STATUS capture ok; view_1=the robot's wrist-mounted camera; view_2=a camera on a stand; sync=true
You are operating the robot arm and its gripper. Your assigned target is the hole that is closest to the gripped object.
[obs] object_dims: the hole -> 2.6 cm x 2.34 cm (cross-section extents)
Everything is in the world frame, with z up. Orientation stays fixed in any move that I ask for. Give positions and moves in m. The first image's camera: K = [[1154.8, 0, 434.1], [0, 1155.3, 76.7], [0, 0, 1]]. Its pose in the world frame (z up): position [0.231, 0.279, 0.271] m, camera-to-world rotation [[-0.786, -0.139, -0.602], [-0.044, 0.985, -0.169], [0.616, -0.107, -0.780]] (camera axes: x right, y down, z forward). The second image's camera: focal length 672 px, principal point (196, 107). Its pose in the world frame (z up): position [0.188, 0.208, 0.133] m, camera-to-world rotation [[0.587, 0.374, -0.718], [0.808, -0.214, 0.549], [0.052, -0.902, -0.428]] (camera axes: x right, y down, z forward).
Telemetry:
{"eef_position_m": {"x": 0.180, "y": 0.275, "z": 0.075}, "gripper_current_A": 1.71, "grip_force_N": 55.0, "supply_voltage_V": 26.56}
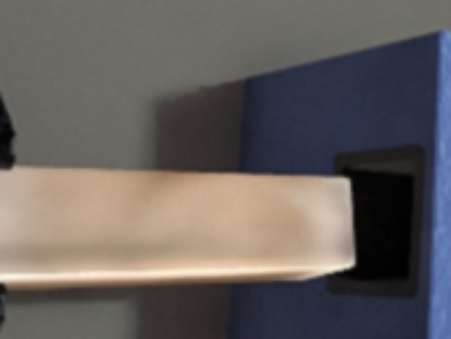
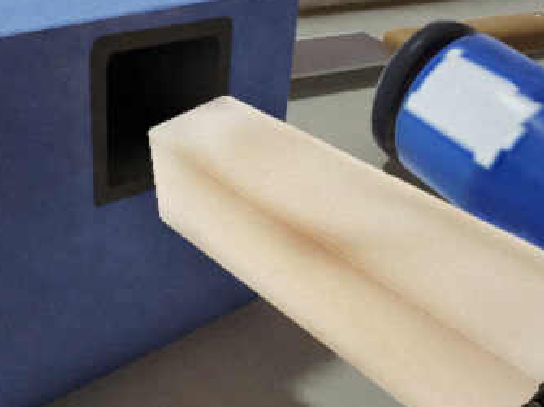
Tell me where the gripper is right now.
{"x": 0.180, "y": 0.275, "z": 0.075}
